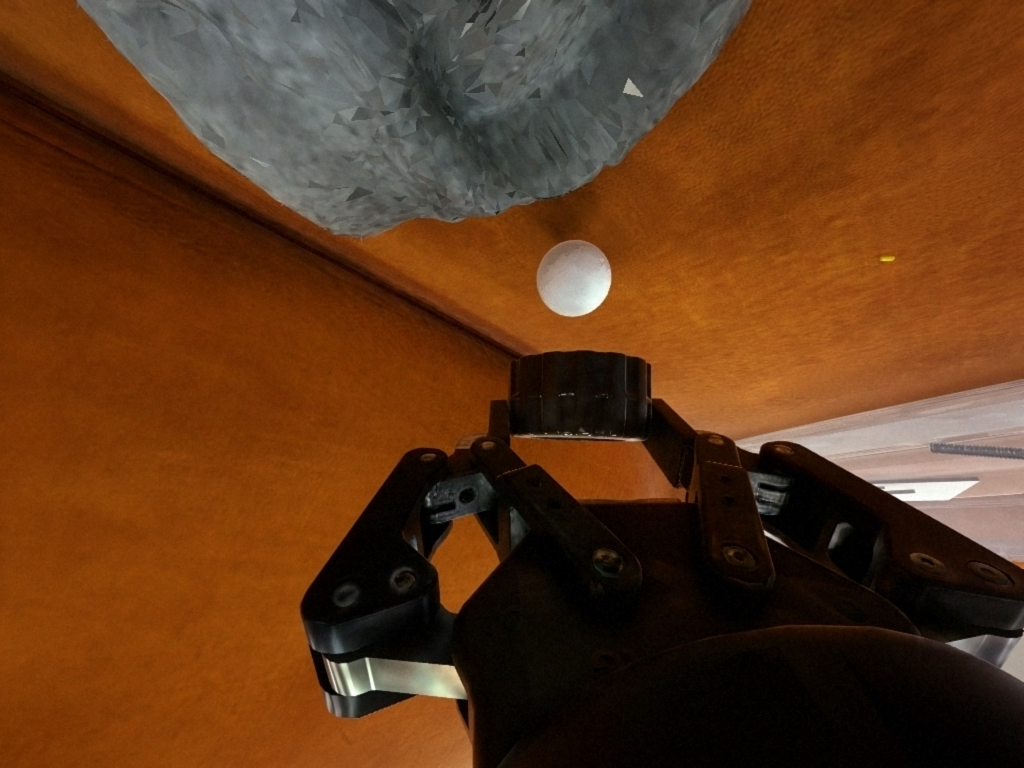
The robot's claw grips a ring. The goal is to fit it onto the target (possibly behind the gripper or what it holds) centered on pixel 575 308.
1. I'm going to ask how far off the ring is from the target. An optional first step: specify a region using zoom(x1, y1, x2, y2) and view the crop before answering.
zoom(450, 210, 710, 470)
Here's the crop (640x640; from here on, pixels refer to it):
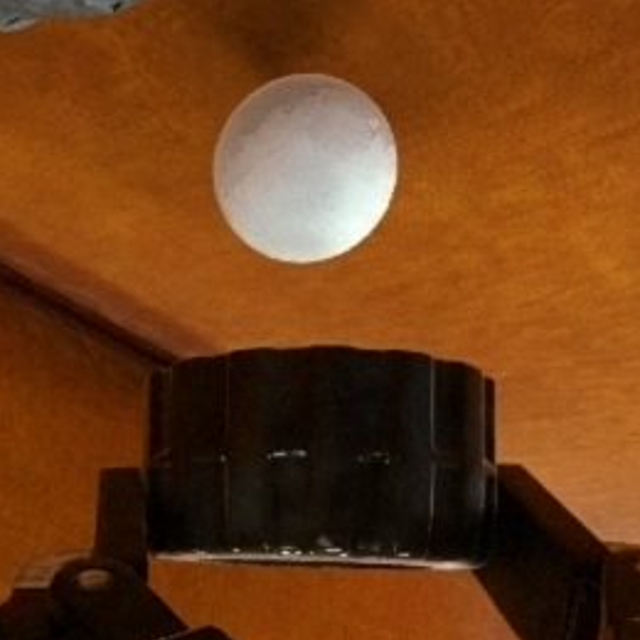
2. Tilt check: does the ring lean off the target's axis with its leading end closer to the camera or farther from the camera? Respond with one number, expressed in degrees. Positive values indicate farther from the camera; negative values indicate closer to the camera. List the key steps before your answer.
If it were straight, the ring would be seen about 62° from end-on
It's seen about 77° from end-on
Its rear end leans 77 - 62 = 15° farther from the camera, so its leading end points closer to the camera
Final answer: -15
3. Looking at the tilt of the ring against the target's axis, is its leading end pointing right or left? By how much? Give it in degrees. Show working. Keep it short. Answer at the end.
Leading end at x=313, y=387
30 mm back along its center line: x=311, y=554
If it were straight, that would be at x=322, y=546
The difference has a component of 11.2 px left
At about 5.95 px/mm, that's 11.2 / 5.95 = 1.9 mm
Its rear end leans asin(1.9 / 30) = 4° that way, so its leading end points right
Final answer: 4 degrees right
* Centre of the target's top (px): x=307, y=243
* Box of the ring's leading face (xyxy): [143, 341, 495, 418]
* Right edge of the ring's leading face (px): x=493, y=386
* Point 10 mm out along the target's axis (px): x=310, y=285
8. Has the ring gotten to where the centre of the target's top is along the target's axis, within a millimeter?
No
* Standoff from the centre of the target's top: 33.6 mm
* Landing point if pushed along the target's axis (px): x=304, y=235
